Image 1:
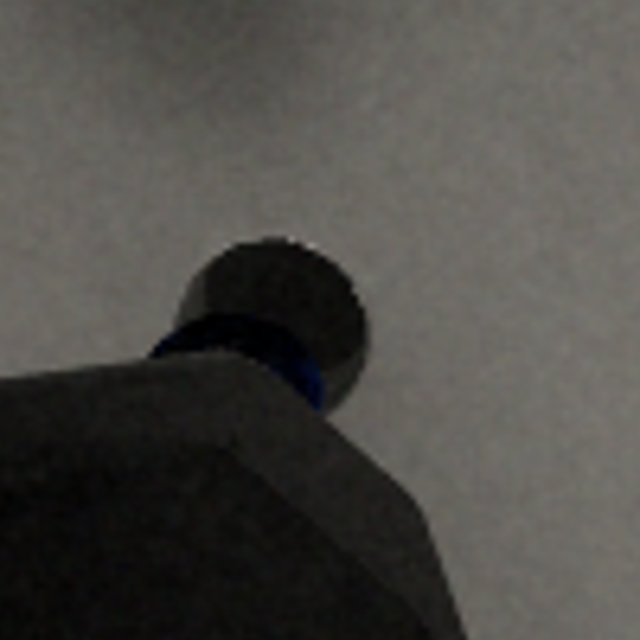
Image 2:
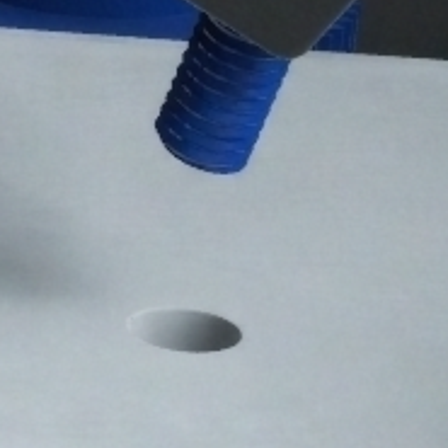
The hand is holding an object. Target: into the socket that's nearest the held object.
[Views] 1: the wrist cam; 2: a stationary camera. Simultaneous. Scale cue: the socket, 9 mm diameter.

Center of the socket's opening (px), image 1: (271, 334)
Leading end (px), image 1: (231, 390)
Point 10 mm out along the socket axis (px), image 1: (251, 372)
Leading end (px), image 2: (200, 145)
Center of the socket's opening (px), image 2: (184, 328)
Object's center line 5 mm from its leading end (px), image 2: (221, 94)
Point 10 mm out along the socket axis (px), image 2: (197, 213)
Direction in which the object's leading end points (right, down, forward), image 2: [-0.30, 0.78, 0.55]
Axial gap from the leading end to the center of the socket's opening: 15.8 mm
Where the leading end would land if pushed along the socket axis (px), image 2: (179, 328)
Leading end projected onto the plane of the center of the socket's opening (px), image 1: (264, 328)
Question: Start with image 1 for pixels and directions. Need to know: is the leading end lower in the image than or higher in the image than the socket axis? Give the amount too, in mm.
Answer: Higher, 0.3 mm
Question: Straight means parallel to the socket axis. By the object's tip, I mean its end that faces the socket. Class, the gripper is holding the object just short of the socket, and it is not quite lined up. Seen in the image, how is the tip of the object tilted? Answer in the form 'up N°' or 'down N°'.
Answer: up 18°
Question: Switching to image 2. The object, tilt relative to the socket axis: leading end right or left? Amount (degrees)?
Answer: Left, 14 degrees
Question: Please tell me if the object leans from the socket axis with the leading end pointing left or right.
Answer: Left
